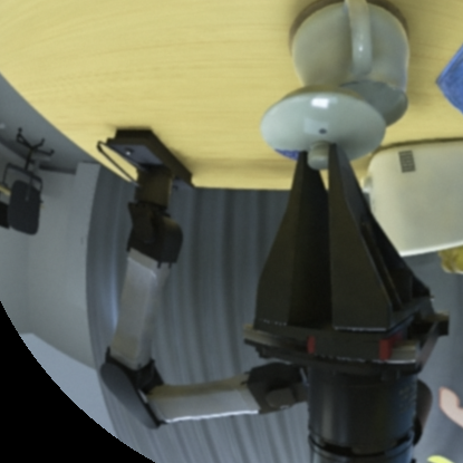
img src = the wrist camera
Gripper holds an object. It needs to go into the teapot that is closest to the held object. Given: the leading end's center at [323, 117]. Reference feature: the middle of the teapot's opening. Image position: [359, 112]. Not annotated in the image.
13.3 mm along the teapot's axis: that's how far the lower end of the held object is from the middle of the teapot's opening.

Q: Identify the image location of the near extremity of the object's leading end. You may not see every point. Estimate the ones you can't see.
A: [316, 83]
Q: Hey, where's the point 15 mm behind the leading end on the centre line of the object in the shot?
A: [322, 141]
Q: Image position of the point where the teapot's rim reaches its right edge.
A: [405, 108]
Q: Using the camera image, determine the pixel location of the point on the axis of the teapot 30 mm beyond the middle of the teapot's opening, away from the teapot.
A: [365, 157]
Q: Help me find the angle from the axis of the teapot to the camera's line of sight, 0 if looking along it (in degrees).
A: 59
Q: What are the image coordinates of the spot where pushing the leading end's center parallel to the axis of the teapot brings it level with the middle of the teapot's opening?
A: [322, 96]
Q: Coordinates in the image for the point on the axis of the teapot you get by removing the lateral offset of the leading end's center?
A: [362, 131]
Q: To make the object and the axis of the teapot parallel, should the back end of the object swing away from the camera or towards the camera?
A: away
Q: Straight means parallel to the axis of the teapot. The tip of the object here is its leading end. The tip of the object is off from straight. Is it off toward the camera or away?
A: away
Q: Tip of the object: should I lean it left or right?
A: Left.
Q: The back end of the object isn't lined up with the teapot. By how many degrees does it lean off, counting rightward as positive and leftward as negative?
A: -3°
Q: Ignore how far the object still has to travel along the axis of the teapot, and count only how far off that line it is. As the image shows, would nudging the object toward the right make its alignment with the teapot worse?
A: No
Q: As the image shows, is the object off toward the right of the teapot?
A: No
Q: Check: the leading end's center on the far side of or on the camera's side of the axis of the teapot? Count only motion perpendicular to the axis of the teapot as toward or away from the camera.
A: camera's side
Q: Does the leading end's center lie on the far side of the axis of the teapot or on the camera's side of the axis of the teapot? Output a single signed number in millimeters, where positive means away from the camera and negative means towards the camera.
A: -21
